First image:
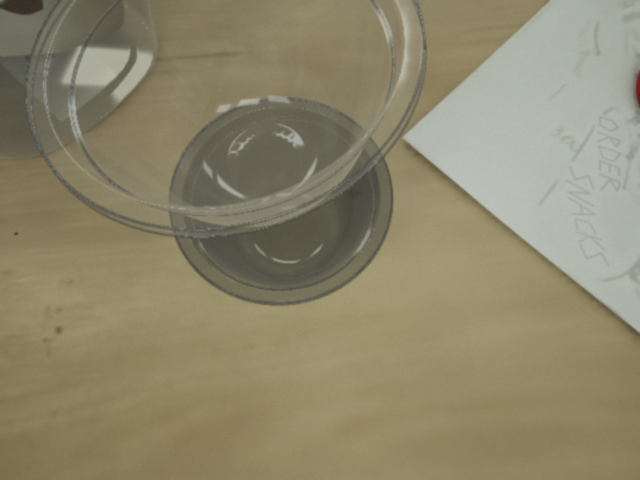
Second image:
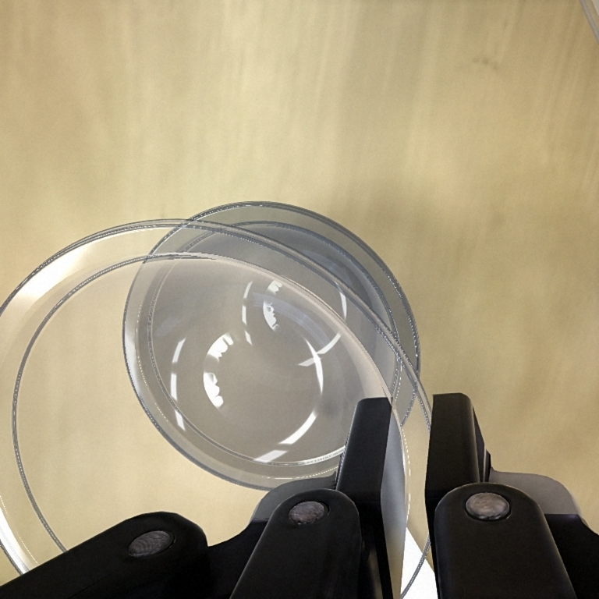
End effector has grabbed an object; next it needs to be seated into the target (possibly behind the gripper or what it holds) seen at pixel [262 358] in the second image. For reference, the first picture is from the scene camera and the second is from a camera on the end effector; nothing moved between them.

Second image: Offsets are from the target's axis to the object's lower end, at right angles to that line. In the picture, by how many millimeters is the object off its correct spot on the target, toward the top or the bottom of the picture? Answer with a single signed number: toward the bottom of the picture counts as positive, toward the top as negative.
-2.6 mm
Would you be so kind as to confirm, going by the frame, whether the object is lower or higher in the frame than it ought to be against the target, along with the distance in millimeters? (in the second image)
Higher, 2.6 mm
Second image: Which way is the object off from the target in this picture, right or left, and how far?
Right, 4.4 mm
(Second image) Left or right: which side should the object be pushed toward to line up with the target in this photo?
left
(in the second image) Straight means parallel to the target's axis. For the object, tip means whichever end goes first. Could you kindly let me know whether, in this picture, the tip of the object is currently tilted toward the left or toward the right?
The tip is tilted toward the left.
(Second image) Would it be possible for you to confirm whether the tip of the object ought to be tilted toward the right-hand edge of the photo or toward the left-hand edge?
It ought to be tilted toward the right-hand edge.
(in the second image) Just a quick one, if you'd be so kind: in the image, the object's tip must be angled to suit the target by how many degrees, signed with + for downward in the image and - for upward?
-4°
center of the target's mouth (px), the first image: (281, 191)
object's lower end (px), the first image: (266, 158)
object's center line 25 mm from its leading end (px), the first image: (250, 117)
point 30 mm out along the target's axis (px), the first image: (273, 155)
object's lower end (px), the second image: (255, 378)
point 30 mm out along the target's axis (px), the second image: (230, 399)
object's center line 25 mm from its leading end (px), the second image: (228, 413)
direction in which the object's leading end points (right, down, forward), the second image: [0.19, -0.21, 0.96]
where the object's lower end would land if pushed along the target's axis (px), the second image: (275, 351)
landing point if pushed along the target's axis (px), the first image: (273, 183)
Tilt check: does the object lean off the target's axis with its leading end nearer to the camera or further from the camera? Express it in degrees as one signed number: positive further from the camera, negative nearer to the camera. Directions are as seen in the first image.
-2
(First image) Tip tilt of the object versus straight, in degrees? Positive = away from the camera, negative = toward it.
-2°
